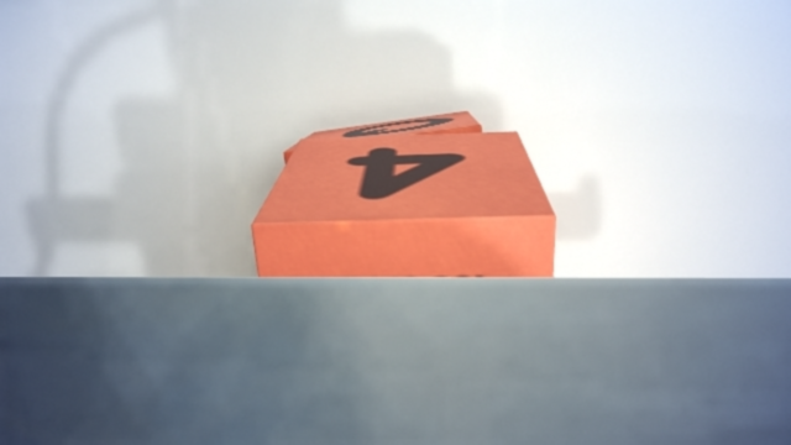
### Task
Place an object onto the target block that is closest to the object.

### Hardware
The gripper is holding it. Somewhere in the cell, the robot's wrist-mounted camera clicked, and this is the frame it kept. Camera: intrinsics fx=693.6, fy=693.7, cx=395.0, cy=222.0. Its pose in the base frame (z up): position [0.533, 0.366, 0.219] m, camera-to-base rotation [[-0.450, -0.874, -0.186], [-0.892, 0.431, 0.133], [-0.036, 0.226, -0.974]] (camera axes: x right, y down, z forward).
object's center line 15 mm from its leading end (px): (410, 262)
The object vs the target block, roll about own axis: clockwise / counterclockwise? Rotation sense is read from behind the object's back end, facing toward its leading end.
clockwise
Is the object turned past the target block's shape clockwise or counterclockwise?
clockwise
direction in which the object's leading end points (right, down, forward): [0.04, -0.39, 0.92]
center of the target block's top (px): (395, 234)
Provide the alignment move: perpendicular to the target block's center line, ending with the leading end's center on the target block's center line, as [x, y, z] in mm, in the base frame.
[0.0, 4.8, 0.0]
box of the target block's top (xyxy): [281, 122, 504, 337]
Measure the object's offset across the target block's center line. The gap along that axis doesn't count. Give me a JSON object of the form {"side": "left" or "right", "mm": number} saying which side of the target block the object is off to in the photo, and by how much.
{"side": "right", "mm": 4}
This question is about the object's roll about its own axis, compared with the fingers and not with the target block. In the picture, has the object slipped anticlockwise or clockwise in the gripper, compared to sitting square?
anticlockwise
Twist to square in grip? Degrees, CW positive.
+1.6°
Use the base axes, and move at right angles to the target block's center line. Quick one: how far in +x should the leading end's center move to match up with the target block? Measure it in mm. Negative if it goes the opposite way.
0
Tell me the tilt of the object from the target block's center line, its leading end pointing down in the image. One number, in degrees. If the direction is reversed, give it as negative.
-10.2
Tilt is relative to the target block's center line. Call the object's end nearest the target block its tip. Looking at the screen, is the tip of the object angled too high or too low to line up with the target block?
Too high
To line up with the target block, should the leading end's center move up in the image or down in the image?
down
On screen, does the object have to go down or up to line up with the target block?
Down
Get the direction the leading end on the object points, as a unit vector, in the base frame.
[0.16, -0.08, -0.98]
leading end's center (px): (411, 234)
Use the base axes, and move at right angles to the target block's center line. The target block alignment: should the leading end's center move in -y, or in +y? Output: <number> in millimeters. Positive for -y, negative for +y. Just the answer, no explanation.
-5
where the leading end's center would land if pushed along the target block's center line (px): (412, 226)
